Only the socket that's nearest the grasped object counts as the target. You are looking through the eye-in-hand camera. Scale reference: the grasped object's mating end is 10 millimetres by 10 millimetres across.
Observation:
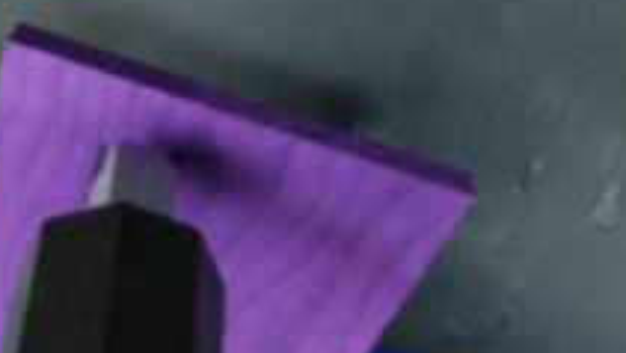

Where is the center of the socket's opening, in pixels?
[129, 187]
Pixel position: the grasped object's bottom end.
[135, 162]
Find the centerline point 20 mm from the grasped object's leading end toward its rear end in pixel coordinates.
[123, 255]
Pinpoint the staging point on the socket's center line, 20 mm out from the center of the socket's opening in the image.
[107, 263]
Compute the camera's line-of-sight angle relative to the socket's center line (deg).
35°
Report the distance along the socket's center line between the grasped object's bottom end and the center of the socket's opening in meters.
0.0039 m
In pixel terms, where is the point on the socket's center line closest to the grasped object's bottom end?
[125, 201]
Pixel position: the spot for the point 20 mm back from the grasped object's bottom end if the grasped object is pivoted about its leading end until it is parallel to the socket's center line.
[111, 240]
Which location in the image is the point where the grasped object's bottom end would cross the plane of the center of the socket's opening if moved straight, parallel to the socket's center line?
[139, 149]
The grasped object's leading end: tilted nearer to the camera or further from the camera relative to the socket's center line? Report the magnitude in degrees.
nearer, 6°
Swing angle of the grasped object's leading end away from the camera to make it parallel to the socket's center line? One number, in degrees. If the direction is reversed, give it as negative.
6
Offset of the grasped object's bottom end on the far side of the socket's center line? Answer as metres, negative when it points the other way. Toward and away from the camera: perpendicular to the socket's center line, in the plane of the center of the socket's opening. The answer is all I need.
-0.0074
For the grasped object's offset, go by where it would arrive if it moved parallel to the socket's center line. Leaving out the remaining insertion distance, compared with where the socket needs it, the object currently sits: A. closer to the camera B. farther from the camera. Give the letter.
A
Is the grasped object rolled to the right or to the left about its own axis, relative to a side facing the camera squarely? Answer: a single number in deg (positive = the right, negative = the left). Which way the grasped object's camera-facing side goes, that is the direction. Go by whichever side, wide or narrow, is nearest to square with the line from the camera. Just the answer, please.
19
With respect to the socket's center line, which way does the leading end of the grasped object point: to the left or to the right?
left
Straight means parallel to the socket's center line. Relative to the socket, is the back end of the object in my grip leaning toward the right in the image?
Yes
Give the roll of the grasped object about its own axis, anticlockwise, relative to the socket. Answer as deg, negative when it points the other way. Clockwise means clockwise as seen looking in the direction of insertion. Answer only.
-8
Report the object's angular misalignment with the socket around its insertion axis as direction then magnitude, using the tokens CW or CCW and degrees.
CW 8
